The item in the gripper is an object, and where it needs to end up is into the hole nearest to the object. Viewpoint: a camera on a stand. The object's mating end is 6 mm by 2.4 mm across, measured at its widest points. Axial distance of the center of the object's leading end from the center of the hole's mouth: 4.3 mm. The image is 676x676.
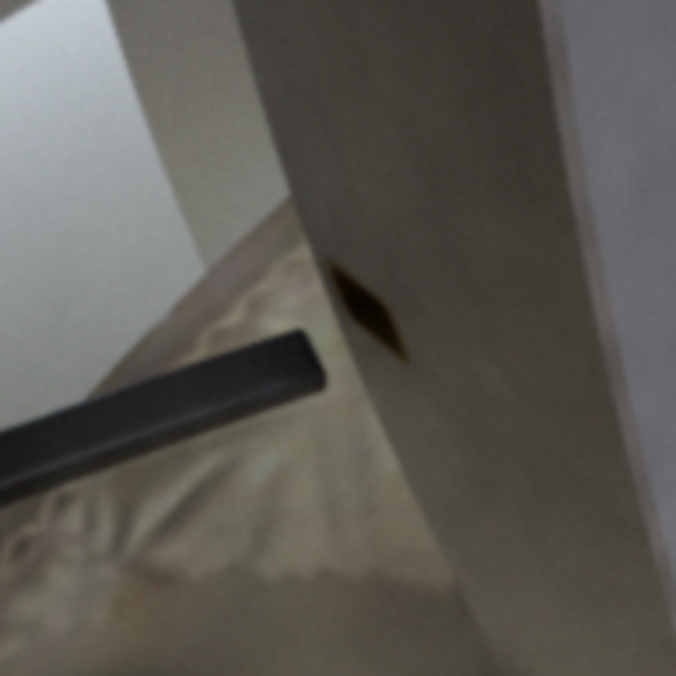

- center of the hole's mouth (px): (366, 310)
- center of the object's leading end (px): (317, 357)
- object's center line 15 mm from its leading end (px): (151, 415)
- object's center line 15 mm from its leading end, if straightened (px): (173, 461)
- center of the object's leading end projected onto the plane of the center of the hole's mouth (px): (357, 329)
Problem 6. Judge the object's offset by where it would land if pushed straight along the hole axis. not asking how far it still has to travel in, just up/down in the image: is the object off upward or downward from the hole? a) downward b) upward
a
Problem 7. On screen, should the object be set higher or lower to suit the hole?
higher
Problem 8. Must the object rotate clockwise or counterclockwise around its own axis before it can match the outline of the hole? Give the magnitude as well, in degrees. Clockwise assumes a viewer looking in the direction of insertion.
13 deg counterclockwise
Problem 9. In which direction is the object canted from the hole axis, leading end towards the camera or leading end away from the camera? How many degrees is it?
2 deg towards
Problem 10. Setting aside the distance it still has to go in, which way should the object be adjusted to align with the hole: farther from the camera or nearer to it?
Nearer
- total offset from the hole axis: 5.7 mm
